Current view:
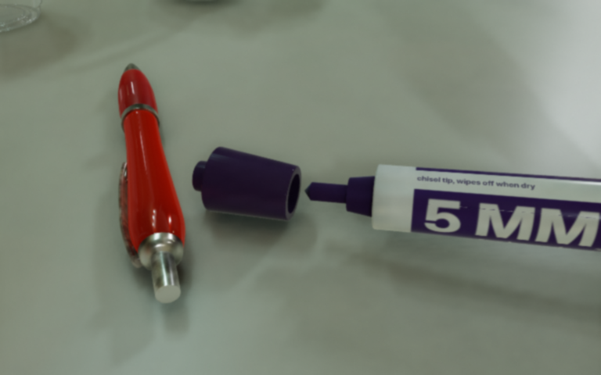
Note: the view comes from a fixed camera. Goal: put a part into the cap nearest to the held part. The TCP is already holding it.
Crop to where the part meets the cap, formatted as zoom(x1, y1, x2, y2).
zoom(230, 120, 400, 290)
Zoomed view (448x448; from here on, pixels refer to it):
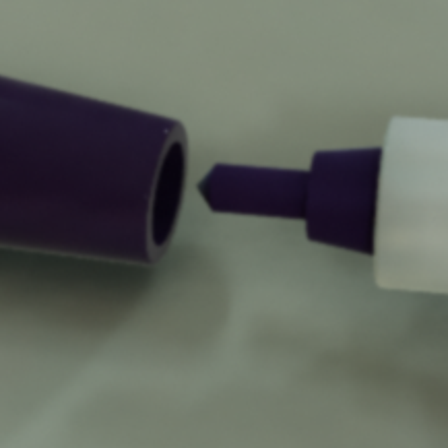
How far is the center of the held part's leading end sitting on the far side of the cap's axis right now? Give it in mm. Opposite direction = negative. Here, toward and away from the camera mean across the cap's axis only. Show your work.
Leading end at (196, 185), cap at (168, 193)
Gap along the axis ≈ 3.6 mm
Pushed straight in, it lands at (162, 179)
Its miss has a component of 8.2 px towards the camera
Scale that way ≈ 2.32 px/mm
Offset = 8.2 / 2.32 = 3.5 mm
=> -3.5
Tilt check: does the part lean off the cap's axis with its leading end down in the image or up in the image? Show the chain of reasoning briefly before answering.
Leading end at (196, 185)
20 mm back along its center line: (393, 202)
If it were straight, that would be at (390, 222)
The difference has a component of 20.1 px up in the image
At about 10.13 px/mm, that's 20.1 / 10.13 = 2.0 mm
Its back end leans asin(2.0 / 20) = 6° that way, so its leading end points down in the image
=> down
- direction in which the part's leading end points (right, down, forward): [-0.97, -0.08, 0.22]
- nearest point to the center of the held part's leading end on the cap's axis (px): (200, 200)
